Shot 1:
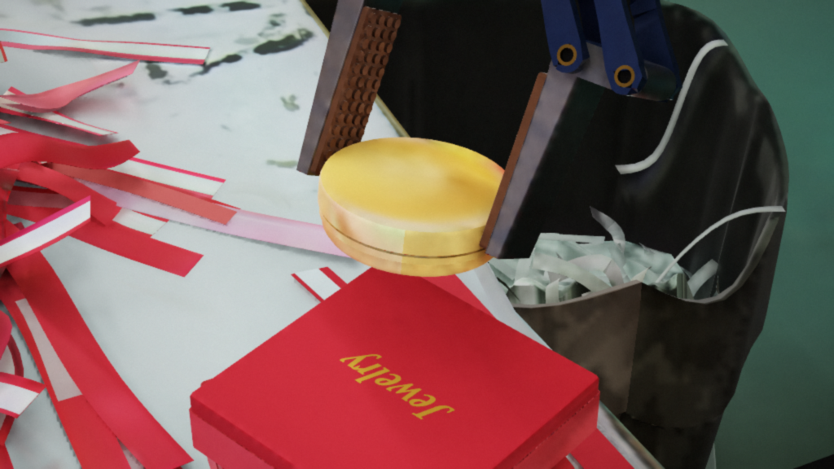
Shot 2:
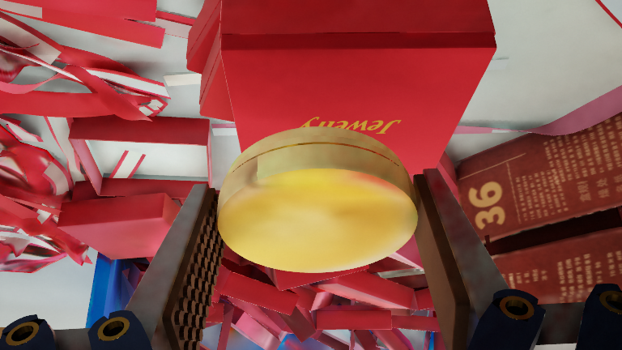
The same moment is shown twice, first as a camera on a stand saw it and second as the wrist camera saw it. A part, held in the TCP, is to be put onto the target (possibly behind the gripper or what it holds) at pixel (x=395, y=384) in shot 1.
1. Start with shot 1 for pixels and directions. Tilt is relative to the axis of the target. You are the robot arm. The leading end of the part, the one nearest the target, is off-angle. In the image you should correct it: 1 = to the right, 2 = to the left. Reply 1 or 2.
1
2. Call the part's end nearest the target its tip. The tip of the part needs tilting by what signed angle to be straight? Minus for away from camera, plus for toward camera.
-8°
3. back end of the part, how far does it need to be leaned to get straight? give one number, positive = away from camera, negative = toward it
-8°
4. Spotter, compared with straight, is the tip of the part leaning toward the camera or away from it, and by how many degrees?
Toward the camera, 8°
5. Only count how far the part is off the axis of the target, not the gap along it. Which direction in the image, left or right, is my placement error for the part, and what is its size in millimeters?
Right, 6 mm
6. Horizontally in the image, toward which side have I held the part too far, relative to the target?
The right.
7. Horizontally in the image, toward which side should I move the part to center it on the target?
The left.
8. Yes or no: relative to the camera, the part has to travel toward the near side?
Yes
